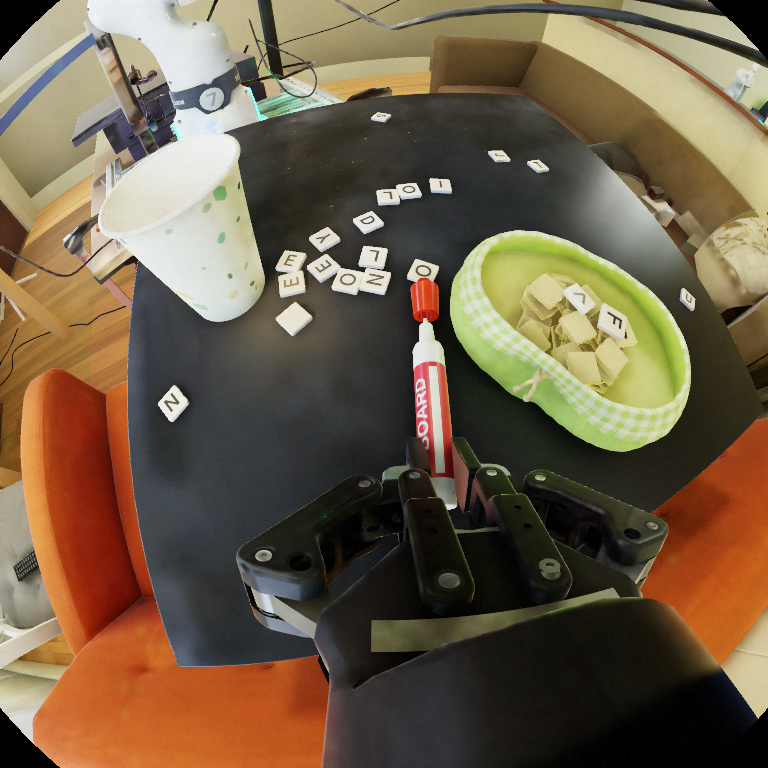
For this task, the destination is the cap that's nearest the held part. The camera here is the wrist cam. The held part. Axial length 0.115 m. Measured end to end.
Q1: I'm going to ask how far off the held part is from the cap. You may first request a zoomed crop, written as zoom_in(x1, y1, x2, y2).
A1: zoom_in(370, 270, 470, 370)
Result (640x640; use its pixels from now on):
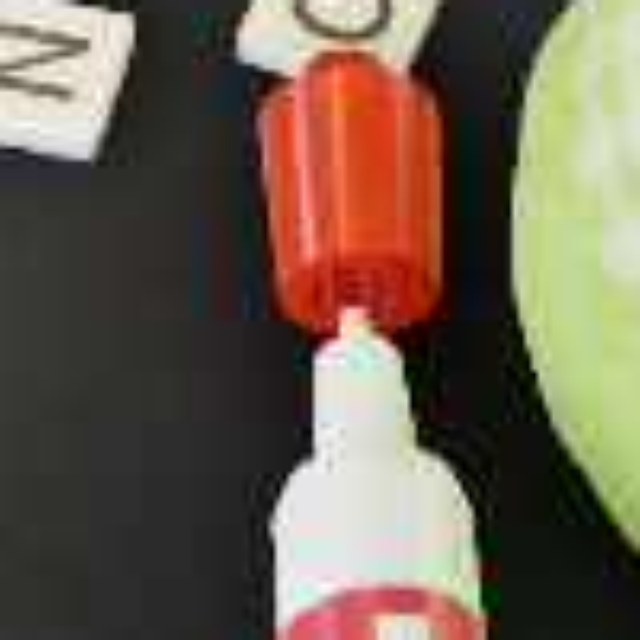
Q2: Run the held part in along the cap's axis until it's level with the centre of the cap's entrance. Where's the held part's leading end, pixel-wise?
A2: x=350, y=272
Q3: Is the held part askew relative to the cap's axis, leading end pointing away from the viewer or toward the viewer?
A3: away
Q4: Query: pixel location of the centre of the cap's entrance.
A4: x=360, y=295
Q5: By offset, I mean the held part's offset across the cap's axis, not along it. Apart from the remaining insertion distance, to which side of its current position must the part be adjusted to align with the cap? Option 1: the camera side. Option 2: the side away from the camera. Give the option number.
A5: 2
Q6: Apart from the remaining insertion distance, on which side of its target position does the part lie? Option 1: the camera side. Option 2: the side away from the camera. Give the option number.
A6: 1
